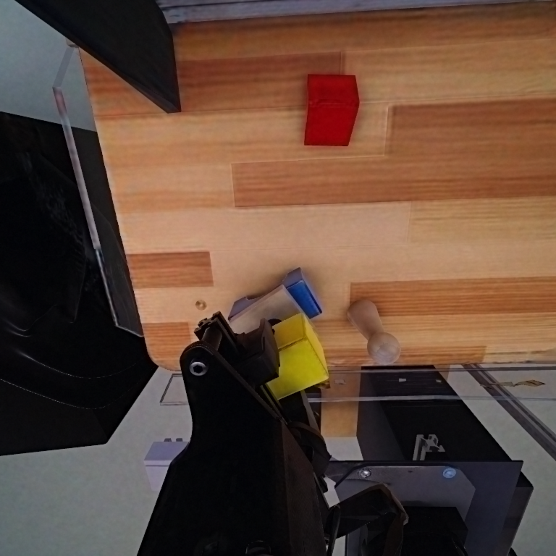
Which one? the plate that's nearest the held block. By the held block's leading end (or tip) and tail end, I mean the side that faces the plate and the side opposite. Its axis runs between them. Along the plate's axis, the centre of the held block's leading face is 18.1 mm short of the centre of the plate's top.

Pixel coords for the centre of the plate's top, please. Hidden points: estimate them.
(274, 330)
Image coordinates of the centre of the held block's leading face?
(268, 350)
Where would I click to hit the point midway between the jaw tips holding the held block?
(269, 357)
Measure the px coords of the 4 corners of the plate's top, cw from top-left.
(227, 324), (282, 287), (320, 336), (266, 368)
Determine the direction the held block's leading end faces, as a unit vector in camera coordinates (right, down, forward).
[0.02, -0.30, 0.95]
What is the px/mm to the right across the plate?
1.5
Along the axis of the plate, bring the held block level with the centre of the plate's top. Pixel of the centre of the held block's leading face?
(270, 334)
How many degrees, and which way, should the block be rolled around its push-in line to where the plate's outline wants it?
8° counterclockwise.
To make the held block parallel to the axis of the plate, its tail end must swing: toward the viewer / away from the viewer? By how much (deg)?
Away, 1 deg
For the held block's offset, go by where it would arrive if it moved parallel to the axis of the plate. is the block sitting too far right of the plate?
no
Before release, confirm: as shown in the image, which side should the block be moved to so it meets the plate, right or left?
Right
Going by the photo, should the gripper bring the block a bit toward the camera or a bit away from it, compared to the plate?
A bit toward the camera, 3.4 mm.
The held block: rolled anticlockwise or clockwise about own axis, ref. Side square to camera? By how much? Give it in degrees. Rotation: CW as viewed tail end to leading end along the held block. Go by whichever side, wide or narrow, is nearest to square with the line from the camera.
Anticlockwise, 33 deg
